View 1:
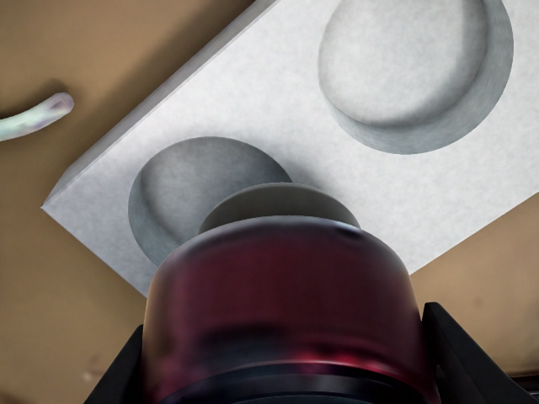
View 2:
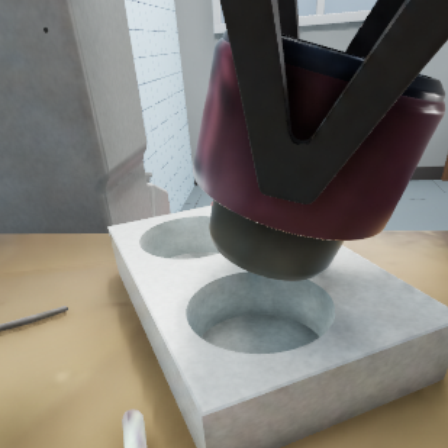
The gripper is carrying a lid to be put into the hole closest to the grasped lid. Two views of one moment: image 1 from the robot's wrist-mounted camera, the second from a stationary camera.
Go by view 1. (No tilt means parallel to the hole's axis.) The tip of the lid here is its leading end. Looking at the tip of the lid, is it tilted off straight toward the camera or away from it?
Toward

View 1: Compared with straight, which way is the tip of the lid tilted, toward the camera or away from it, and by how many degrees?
Toward the camera, 16.4°

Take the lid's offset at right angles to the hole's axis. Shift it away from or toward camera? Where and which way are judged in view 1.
Away

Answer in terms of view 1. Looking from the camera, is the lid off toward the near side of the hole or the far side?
Near side

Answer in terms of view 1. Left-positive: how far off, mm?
-20 mm

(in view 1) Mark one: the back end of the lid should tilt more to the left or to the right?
left

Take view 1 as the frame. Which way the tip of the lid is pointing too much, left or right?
It points too much to the left.

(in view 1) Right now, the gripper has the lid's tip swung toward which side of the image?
Left
